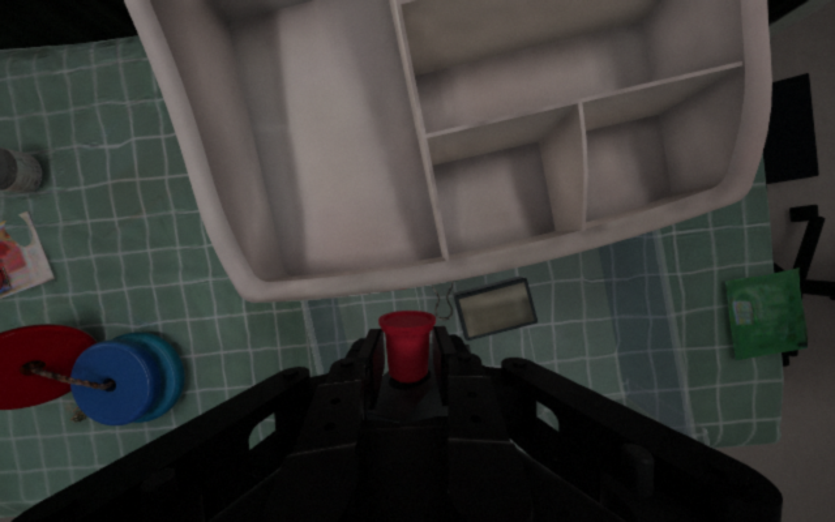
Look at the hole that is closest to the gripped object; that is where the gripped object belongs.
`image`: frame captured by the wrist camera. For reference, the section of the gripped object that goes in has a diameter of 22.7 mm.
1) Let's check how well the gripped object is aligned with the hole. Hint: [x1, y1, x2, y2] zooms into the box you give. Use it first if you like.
[320, 300, 460, 440]
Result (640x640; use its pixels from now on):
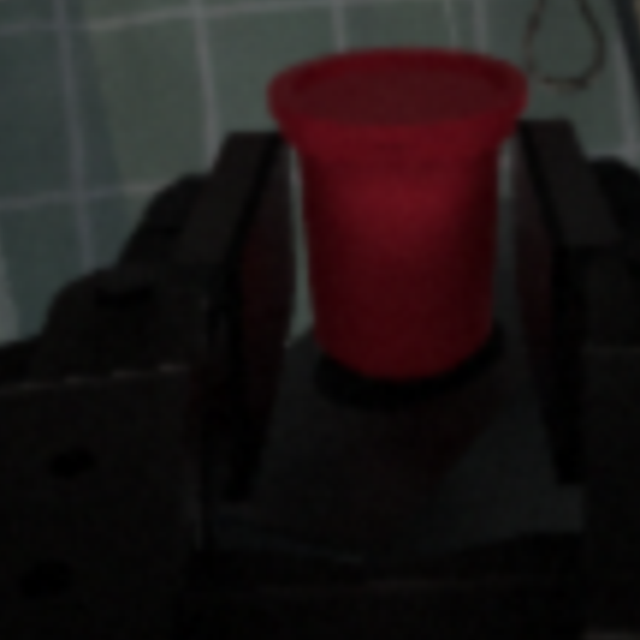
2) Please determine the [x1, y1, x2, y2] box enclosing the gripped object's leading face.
[317, 298, 487, 386]
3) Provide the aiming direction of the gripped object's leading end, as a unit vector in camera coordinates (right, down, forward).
[0.01, 1.00, 0.08]
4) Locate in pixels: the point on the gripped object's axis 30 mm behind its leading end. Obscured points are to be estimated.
x=398, y=84
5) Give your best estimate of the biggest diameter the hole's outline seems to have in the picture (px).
198 px
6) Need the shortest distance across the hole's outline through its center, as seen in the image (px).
94 px
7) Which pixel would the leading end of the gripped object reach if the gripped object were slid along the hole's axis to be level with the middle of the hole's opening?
x=410, y=382
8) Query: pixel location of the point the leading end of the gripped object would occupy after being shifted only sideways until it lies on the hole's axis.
x=401, y=313
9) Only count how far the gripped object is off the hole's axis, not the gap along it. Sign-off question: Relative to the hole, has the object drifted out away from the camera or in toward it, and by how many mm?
In toward the camera, 6.8 mm
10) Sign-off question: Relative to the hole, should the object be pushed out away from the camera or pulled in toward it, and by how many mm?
Out away from the camera, 6.8 mm
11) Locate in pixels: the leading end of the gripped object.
x=402, y=339
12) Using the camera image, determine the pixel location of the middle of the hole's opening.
x=409, y=354
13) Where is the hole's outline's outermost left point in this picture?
x=312, y=378
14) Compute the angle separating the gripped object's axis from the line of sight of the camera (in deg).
62 deg
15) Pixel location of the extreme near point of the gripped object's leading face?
x=410, y=386
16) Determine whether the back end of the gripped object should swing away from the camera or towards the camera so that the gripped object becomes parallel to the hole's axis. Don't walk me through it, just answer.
away
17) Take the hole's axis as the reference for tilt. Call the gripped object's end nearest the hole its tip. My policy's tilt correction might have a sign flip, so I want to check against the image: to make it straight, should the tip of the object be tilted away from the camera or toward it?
The tip should be tilted toward the camera.
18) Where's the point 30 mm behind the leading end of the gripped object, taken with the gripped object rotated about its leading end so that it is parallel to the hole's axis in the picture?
x=355, y=86
